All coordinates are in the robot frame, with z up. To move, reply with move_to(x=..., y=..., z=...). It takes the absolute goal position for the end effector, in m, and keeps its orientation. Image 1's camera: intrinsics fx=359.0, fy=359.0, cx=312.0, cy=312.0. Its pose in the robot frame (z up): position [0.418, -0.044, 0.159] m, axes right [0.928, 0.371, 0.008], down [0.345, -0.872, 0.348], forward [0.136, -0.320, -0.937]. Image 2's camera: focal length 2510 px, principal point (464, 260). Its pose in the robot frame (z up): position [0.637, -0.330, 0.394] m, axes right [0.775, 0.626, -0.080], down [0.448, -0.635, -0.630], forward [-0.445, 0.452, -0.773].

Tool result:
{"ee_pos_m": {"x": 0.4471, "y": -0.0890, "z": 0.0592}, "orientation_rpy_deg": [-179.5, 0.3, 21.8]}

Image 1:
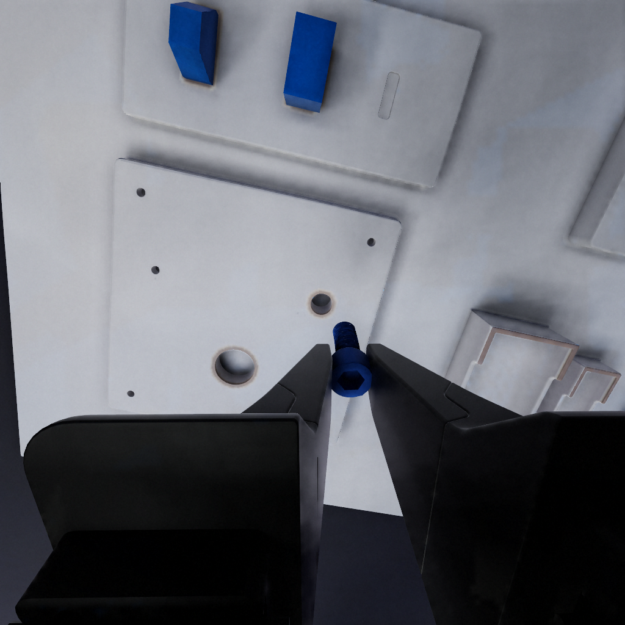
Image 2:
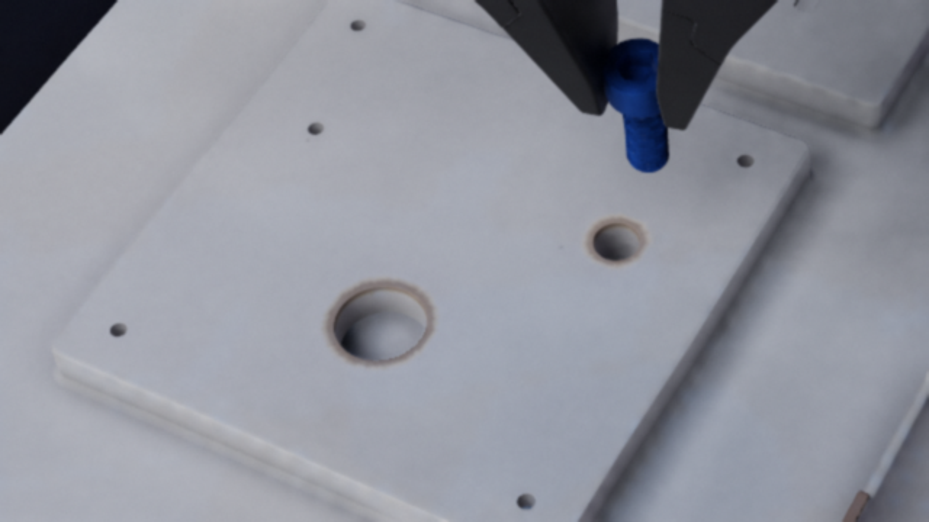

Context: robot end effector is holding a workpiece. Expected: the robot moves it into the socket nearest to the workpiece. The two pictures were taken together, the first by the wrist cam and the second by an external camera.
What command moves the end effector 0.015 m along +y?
move_to(x=0.4471, y=-0.0740, z=0.0592)
